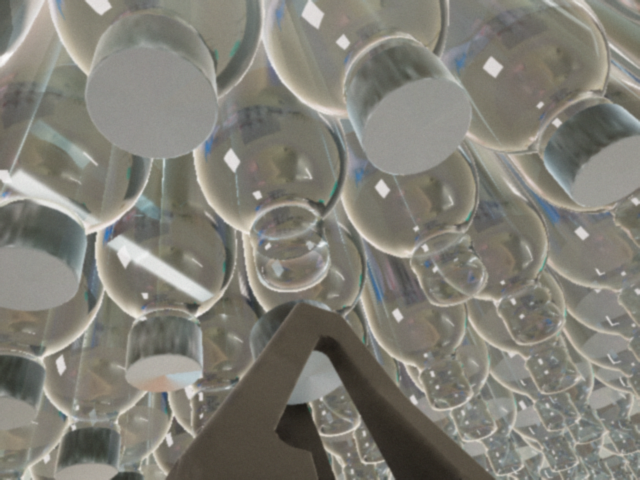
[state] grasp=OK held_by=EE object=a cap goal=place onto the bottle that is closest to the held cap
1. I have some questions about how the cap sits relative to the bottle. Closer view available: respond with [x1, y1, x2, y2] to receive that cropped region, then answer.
[170, 220, 370, 420]
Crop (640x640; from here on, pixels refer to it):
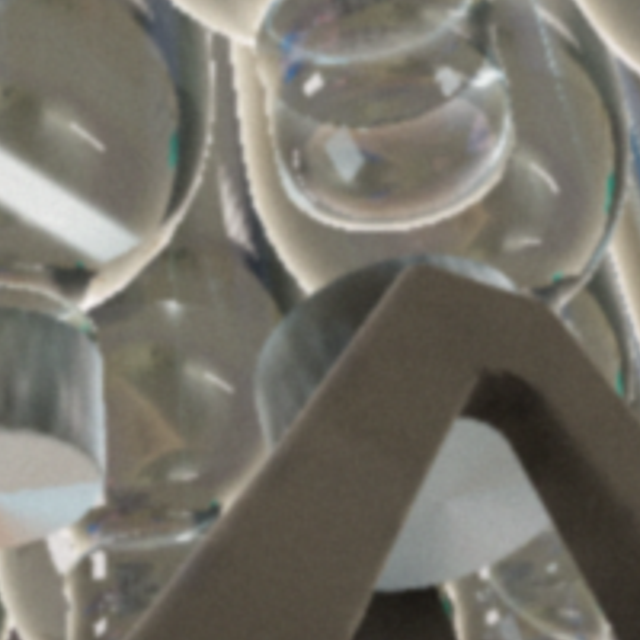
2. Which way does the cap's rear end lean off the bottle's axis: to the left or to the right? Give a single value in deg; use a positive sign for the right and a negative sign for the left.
7
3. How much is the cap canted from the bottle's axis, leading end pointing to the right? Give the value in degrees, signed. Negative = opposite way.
-7
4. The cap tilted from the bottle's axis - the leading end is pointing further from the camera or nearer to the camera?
further
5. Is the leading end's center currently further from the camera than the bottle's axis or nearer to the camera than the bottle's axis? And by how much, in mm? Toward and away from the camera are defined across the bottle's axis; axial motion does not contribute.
further, 9.2 mm
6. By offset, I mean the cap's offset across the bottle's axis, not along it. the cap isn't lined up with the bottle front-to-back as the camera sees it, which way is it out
back, away from the camera
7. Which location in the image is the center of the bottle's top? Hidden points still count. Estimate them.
[399, 157]
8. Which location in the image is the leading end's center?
[394, 358]
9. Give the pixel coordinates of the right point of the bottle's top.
[517, 133]
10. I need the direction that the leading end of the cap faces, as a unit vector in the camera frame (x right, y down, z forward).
[-0.30, -0.60, 0.74]
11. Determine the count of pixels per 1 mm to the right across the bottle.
9.8
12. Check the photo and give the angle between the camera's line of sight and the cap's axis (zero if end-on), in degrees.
51°
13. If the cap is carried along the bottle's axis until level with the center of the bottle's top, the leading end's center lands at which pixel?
[369, 220]
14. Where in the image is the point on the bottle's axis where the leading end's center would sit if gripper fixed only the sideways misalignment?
[428, 296]
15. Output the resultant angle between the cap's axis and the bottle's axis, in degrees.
10°
